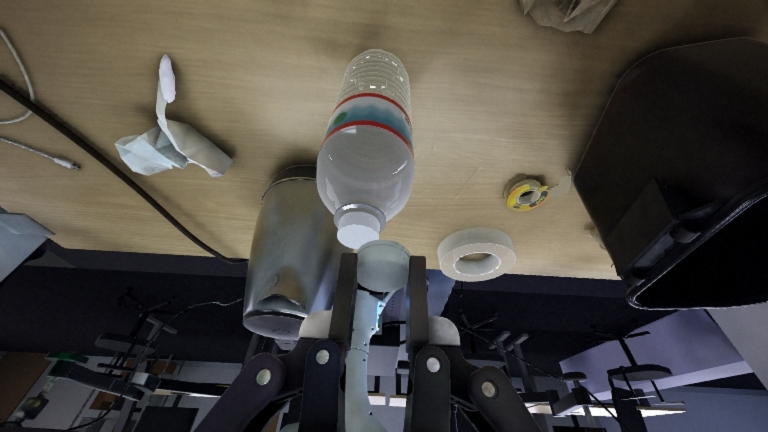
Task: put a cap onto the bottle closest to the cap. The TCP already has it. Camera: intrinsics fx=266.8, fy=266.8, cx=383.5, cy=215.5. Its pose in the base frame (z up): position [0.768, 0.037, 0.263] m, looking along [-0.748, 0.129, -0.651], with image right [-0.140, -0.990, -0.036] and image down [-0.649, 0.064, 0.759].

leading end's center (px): [383, 258]
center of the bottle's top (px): [358, 237]
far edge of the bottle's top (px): [357, 249]
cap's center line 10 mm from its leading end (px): [382, 274]
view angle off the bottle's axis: 55 degrees
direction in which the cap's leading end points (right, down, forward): [0.04, -0.66, 0.75]
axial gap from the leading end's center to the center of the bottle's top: 10.8 mm
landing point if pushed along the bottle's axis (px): [384, 240]
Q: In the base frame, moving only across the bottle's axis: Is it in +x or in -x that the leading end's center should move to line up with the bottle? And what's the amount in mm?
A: +x, 3.9 mm
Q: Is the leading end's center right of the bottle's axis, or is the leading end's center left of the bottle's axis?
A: right
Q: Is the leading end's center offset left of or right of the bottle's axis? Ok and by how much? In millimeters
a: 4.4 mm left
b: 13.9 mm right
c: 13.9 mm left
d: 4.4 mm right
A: b
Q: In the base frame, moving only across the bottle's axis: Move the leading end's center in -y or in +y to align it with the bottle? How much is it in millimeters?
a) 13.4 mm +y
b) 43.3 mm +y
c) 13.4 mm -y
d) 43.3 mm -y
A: a
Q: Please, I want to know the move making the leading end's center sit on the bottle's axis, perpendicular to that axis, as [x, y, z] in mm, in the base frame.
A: [3.9, 13.4, 0.0]
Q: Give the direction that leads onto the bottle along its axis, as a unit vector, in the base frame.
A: [0.00, 0.00, -1.00]
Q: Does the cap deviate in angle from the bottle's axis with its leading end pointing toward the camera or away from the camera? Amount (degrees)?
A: away, 8 degrees
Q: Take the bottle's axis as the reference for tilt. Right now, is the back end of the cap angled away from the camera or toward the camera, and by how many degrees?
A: Toward the camera, 8 degrees
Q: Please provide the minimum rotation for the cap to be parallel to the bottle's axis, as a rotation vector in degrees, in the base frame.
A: [-1, -8, 0]
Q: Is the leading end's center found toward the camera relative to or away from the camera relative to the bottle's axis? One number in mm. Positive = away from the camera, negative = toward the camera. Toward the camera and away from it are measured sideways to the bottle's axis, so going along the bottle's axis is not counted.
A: 0.8
